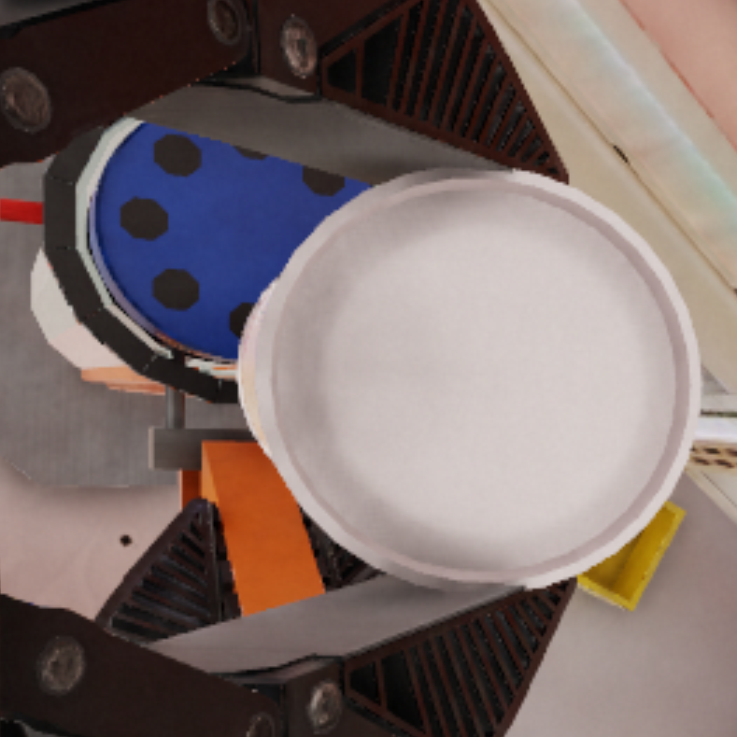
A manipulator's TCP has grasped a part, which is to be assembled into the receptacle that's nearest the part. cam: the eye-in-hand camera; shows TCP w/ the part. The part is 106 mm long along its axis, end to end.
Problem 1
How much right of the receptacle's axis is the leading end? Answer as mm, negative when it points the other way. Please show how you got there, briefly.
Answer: Leading end at (396, 377), receptacle at (253, 234)
Gap along the axis ≈ 31.0 mm
Pushed straight in, it lands at (361, 377)
Its miss has a component of 102.1 px right
Scale that way ≈ 4.71 px/mm
Offset = 102.1 / 4.71 = 21.7 mm
Answer: 21.7
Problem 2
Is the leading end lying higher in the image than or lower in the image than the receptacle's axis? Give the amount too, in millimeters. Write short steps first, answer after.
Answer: Leading end at (396, 377), receptacle at (253, 234)
Gap along the axis ≈ 31.0 mm
Pushed straight in, it lands at (361, 377)
Its miss has a component of 139.1 px down in the image
Scale that way ≈ 4.31 px/mm
Offset = 139.1 / 4.31 = 32.3 mm
Answer: lower, 32.3 mm
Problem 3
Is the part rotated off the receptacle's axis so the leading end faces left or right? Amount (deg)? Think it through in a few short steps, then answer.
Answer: Leading end at (396, 377)
50 mm back along its center line: (434, 379)
If it were straight, that would be at (467, 377)
The difference has a component of 33.0 px left
At about 5.53 px/mm, that's 33.0 / 5.53 = 6.0 mm
Its back end leans asin(6.0 / 50) = 7° that way, so its leading end points right
Answer: right, 7 deg
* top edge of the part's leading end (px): (391, 236)
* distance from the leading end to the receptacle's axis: 38.9 mm
